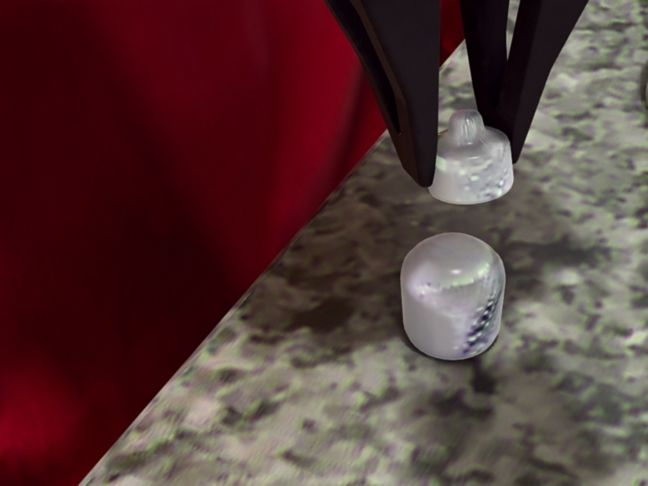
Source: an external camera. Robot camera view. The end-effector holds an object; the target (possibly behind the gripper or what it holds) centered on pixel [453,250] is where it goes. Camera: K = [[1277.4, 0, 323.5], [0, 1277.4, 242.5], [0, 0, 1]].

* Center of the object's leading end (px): (470, 186)
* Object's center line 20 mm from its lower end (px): (465, 117)
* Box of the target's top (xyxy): [422, 230, 483, 270]
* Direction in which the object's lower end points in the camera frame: [0.12, 0.87, 0.48]
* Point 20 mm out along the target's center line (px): (454, 194)
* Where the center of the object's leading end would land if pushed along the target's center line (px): (468, 251)
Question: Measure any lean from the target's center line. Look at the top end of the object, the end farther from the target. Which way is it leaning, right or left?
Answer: Left
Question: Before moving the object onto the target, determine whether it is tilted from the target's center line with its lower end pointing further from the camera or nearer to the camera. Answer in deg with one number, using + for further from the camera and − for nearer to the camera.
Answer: -12
